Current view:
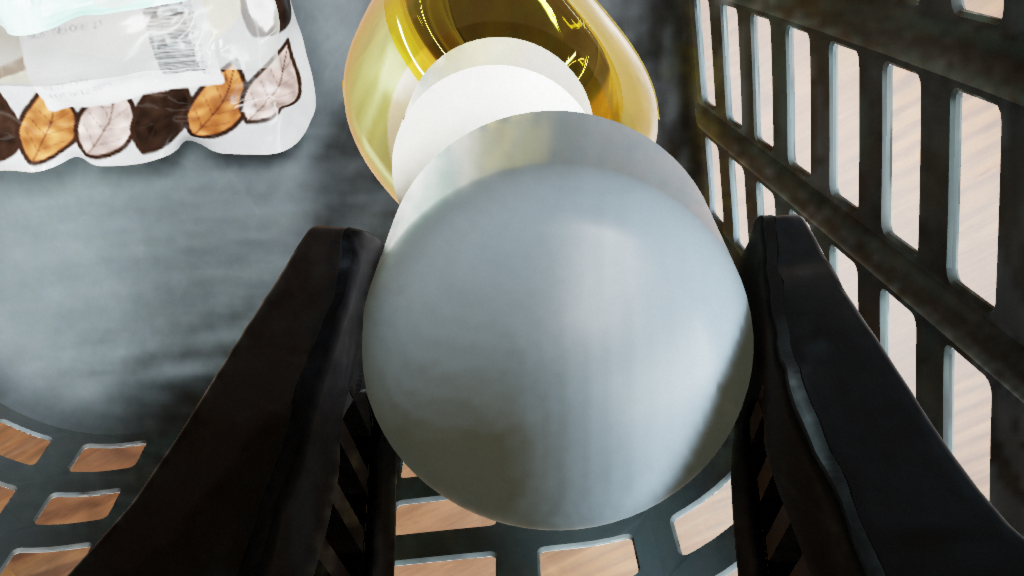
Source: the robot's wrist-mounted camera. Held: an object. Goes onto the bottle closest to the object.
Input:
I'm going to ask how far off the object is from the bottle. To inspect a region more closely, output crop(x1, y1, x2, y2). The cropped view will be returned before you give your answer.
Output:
crop(220, 0, 780, 560)
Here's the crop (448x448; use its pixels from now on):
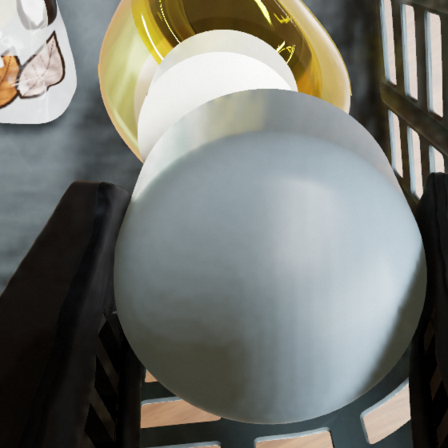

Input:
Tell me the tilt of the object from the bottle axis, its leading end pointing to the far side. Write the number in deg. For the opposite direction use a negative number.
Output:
0

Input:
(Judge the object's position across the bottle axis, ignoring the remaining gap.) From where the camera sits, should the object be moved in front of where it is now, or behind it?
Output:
in front

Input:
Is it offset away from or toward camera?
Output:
Away

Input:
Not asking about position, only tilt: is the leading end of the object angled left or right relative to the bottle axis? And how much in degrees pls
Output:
right, 1°

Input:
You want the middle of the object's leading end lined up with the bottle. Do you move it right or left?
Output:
left

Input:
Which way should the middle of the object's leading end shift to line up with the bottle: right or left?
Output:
left
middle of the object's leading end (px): x=265, y=220
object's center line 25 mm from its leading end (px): x=269, y=307
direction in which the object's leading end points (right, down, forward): [0.02, -0.36, 0.93]
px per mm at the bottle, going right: 6.1
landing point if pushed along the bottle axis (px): x=261, y=149
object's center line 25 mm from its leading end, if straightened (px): x=272, y=309
